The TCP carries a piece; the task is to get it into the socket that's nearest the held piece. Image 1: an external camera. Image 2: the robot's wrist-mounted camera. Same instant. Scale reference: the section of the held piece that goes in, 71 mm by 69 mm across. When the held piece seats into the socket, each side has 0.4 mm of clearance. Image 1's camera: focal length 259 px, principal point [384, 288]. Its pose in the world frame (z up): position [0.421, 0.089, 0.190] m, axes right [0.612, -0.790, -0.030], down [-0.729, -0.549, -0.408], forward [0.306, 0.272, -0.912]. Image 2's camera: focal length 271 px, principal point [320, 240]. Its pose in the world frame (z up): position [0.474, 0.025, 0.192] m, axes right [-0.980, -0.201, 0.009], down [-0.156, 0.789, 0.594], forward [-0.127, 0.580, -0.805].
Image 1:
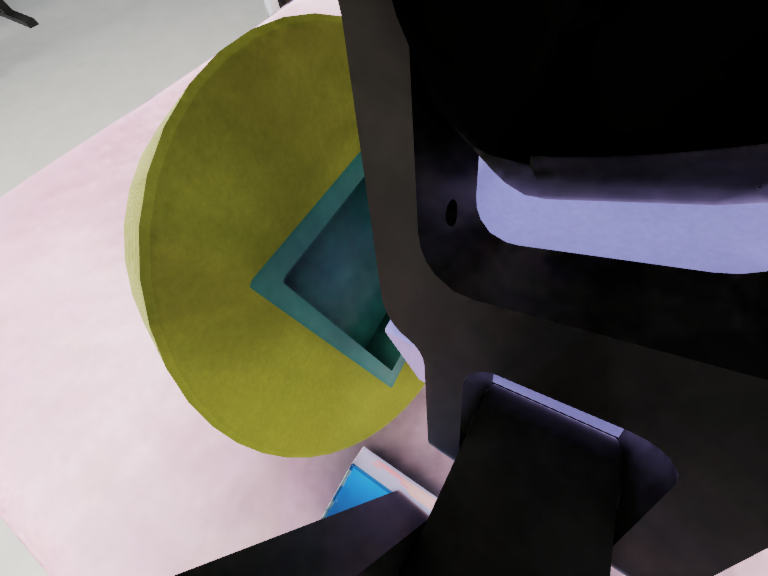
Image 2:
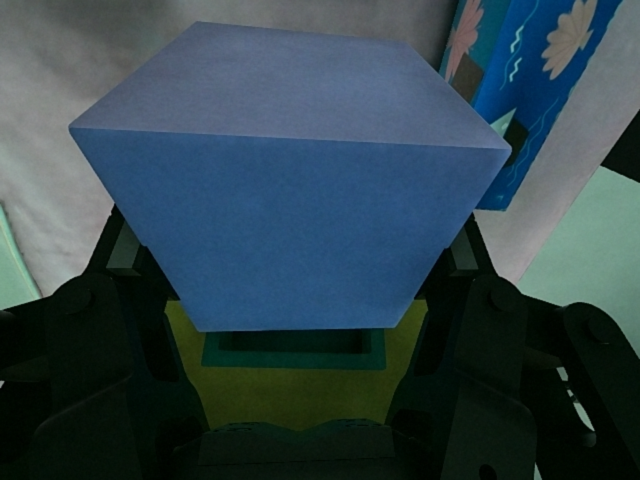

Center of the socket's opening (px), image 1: [394, 266]
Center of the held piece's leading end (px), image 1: [445, 280]
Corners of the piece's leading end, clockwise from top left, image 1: [485, 131], [472, 260], [418, 379], [378, 329]
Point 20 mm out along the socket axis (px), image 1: [434, 272]
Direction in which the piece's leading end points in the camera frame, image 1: [-0.85, -0.33, 0.41]
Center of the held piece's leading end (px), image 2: [299, 251]
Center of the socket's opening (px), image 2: [299, 275]
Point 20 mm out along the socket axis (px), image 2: [298, 262]
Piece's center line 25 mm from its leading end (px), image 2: [298, 208]
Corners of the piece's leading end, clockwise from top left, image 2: [233, 198], [365, 199], [394, 329], [197, 333]
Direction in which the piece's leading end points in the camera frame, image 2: [-0.04, 0.66, 0.75]
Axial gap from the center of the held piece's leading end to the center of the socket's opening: 23.2 mm
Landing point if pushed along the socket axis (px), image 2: [300, 268]
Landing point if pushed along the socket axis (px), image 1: [397, 272]

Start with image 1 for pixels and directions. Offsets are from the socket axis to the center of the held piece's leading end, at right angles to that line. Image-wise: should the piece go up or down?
Up

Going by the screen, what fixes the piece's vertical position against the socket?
Bring it higher

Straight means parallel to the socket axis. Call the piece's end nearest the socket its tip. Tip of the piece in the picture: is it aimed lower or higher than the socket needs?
higher

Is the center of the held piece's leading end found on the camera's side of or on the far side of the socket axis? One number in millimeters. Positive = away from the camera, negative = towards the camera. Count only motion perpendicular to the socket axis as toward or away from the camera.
3.1

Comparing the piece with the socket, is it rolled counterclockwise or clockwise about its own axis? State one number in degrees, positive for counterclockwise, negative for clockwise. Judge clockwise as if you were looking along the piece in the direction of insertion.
2.7

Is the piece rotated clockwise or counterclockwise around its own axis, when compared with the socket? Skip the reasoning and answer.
Counterclockwise

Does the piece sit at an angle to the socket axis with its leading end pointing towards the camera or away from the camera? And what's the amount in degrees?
15.6° towards

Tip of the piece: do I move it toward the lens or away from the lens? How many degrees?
Away from the lens, 15.6°
